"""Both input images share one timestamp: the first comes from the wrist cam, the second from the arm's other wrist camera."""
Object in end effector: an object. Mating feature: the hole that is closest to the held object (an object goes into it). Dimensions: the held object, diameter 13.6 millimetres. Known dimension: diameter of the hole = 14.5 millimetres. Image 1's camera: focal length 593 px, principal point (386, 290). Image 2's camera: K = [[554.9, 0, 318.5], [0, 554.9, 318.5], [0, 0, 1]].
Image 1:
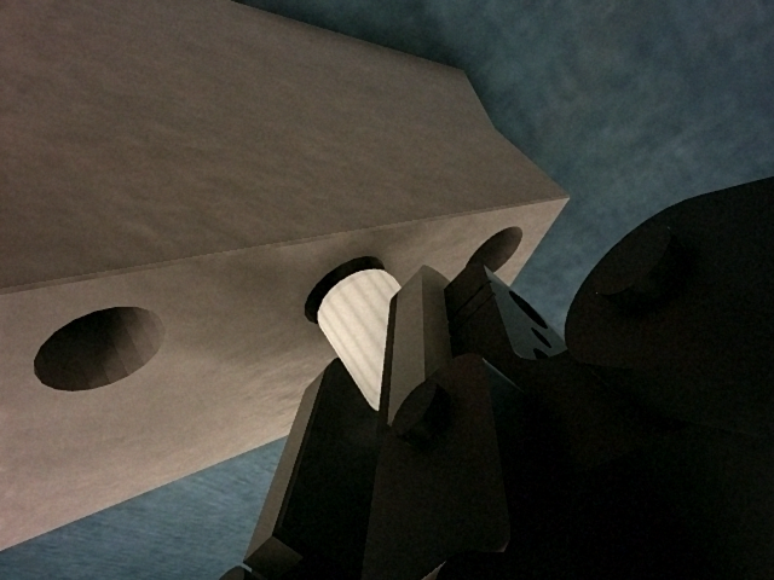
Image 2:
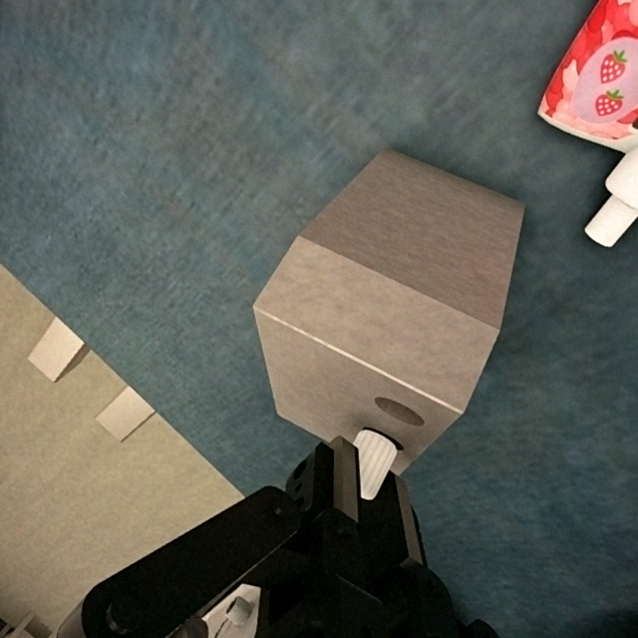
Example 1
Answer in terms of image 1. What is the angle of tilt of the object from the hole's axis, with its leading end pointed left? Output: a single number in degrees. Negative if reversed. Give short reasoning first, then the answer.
Leading end at (352, 295)
10 mm back along its center line: (385, 343)
If it were straight, that would be at (387, 342)
The difference has a component of 2.6 px left
At about 6.7 px/mm, that's 2.6 / 6.7 = 0.4 mm
Its rear end leans asin(0.4 / 10) = 2° that way, so its leading end points right
So: -2
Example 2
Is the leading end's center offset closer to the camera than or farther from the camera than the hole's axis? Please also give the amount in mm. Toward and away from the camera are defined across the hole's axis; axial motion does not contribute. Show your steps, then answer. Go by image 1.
Image 1: leading end at (352, 295), hole at (345, 291)
Image 2: leading end at (379, 439), hole at (383, 438)
Let g be the gap along the axis, d the offset away from image 1's camera, and s the offset to the right in image 1
s ≈ 0.4 mm
In image 1 it looks 1.2 mm out along the axis: 0.87 g + 0.49 d = 1.2
In image 2 it looks -1.0 mm across the axis (right is positive): -0.76 d + 0.65 s = -1.0
Solving: g = 0.4 mm, d = 1.7 mm
So: farther, 1.7 mm
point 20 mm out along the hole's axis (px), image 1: (420, 390)
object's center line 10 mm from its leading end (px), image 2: (365, 466)
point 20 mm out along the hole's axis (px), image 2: (355, 495)
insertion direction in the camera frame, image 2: [0.47, -0.81, 0.36]
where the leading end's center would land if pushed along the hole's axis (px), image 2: (379, 438)
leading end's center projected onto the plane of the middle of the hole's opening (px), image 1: (350, 293)
